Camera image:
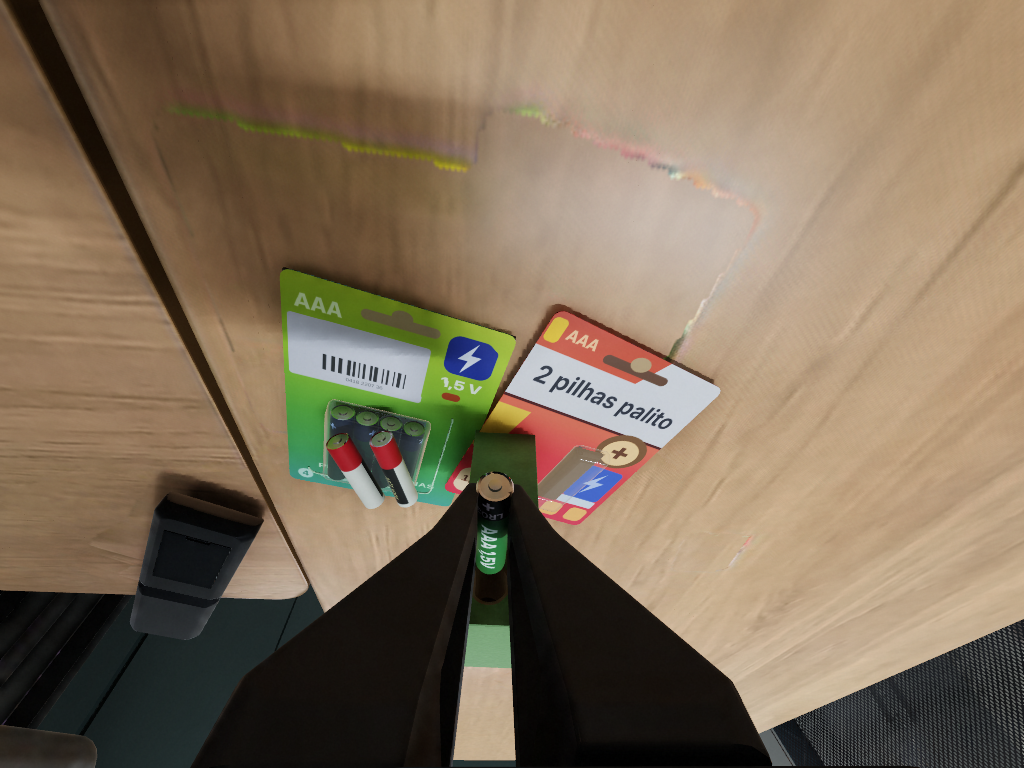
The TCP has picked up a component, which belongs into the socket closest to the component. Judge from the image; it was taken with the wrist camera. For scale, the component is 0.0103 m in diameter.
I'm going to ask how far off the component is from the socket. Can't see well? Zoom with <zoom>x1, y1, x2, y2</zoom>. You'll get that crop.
<zoom>410, 470, 580, 640</zoom>
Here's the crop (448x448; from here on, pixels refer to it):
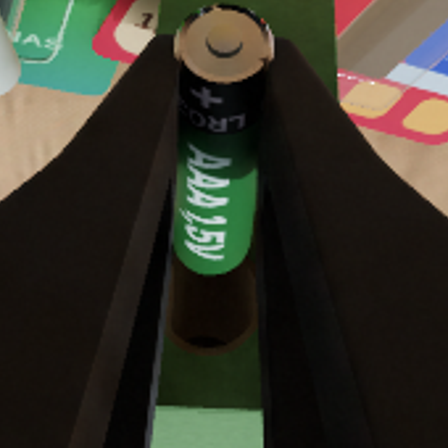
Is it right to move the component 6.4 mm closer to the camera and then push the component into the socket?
Not yet. Tilt the component's back end 2° farther from the camera, pivoting on its leading end. Then make that move, and push it straight in.
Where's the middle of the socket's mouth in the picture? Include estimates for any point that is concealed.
(209, 295)
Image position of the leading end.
(211, 236)
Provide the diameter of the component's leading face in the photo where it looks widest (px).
79 px
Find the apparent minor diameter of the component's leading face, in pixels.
78 px
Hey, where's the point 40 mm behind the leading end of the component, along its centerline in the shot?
(223, 61)
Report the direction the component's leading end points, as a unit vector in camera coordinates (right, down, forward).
[-0.07, 0.76, 0.65]
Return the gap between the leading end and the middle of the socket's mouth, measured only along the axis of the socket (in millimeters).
2.5 mm
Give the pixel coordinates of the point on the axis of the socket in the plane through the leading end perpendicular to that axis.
(210, 286)
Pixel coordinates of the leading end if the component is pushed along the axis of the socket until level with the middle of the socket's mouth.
(211, 246)
